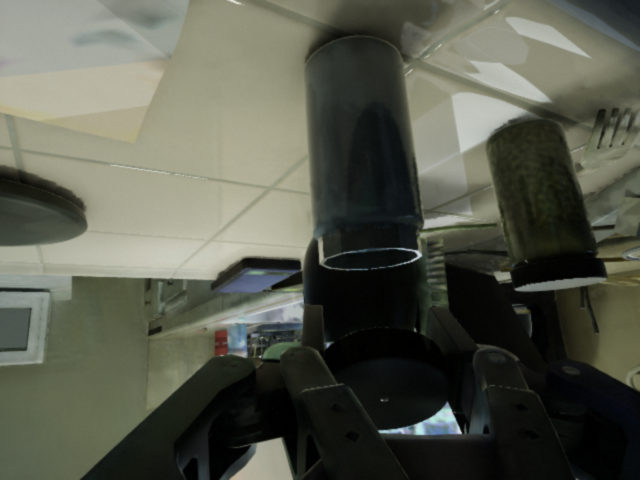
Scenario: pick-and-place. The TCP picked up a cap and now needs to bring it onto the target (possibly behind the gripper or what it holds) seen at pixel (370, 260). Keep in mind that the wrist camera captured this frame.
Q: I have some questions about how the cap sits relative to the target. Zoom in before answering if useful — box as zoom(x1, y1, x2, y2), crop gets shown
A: zoom(210, 180, 480, 450)
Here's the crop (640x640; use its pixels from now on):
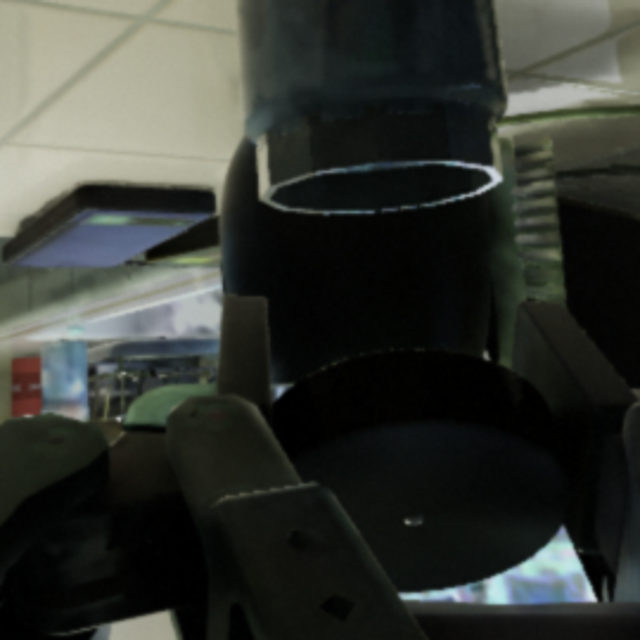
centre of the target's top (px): (380, 190)
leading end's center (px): (403, 442)
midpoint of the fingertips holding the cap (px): (386, 352)
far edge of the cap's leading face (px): (414, 521)
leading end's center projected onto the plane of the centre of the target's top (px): (379, 191)
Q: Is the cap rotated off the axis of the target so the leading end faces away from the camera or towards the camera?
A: away
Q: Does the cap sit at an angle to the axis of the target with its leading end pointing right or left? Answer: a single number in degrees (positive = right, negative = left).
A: -2
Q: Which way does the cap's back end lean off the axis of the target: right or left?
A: right
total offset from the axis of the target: 0.8 mm
